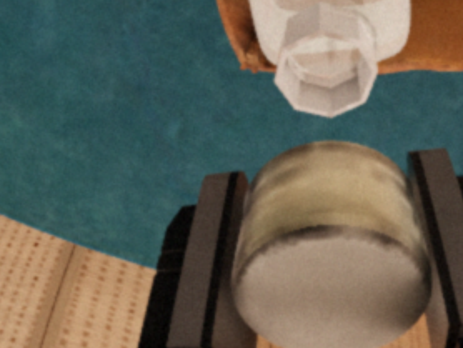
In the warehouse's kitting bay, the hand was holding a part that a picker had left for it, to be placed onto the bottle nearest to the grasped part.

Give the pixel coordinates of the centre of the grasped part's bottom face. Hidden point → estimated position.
(330, 216)

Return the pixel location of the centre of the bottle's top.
(325, 75)

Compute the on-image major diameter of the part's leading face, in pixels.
174 px

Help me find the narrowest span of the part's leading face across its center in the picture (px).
137 px

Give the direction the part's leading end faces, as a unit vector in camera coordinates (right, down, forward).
[-0.03, -0.61, 0.79]

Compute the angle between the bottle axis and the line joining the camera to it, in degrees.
31 deg

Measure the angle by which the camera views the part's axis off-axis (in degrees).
38 deg

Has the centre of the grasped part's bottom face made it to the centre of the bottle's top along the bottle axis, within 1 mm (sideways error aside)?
no

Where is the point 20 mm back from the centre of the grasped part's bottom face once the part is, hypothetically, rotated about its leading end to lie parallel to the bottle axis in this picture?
(333, 309)

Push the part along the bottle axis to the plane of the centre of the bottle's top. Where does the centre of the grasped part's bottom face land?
(326, 83)

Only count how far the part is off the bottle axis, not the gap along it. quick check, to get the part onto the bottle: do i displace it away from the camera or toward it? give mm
toward the camera, 2 mm

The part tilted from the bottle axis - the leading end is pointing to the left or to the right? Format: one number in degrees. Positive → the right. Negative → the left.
0

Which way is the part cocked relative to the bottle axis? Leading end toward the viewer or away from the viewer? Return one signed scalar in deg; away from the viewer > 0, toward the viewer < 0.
10

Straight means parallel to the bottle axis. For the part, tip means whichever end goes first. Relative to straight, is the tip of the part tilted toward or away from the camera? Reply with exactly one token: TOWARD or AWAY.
AWAY
